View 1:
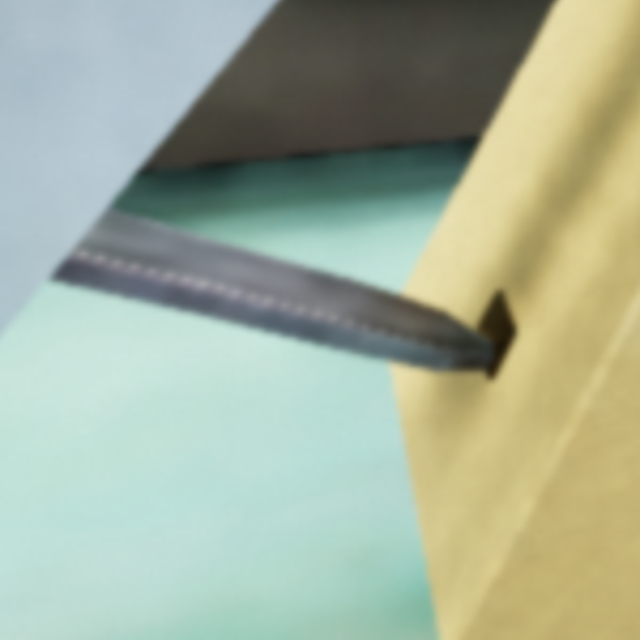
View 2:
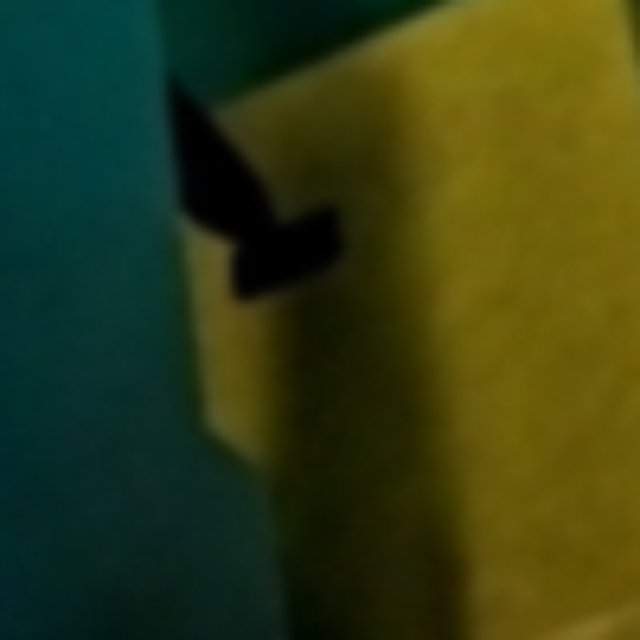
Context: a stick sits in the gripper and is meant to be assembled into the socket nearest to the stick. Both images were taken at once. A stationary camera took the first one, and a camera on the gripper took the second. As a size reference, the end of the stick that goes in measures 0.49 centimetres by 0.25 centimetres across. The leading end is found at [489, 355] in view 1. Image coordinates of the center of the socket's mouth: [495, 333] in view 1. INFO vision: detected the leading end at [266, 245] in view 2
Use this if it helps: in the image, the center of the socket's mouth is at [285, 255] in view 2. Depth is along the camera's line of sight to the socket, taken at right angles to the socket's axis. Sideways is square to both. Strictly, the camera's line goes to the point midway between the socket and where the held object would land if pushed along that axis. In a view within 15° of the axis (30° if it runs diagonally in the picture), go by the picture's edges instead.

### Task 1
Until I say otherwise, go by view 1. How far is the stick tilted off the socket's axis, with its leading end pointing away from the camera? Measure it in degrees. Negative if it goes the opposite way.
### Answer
0
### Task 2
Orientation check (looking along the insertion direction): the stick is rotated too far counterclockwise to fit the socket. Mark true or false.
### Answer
False
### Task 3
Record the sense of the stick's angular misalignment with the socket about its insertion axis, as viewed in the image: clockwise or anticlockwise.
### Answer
clockwise
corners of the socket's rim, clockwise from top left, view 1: [499, 284], [519, 333], [490, 387], [473, 333]
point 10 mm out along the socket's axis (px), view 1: [366, 295]
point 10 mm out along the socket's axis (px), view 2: [189, 144]
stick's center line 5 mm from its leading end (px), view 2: [219, 190]
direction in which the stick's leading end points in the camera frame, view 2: [0.57, 0.65, 0.51]
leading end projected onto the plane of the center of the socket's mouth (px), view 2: [267, 245]
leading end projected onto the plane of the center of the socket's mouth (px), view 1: [490, 355]
